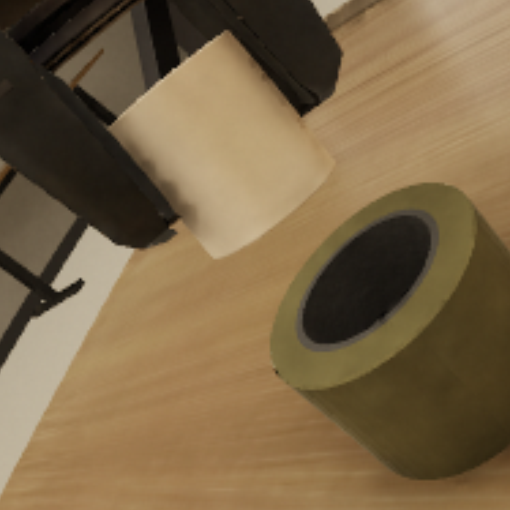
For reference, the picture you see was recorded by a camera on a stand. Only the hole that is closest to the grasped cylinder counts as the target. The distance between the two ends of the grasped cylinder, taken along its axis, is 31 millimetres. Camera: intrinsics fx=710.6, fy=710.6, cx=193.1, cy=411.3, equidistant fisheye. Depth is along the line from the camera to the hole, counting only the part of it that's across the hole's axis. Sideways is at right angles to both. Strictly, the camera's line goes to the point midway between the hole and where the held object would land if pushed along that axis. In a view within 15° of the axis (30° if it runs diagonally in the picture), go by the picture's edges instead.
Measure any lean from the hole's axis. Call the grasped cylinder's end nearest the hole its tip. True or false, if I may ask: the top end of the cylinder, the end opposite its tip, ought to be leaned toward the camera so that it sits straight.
True
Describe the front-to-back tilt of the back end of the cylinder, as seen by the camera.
Leaning away from the camera
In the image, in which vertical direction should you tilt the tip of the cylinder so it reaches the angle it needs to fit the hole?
Up
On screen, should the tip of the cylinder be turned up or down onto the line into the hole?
up
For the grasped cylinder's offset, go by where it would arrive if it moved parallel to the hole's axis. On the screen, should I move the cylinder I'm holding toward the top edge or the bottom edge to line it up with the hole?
top
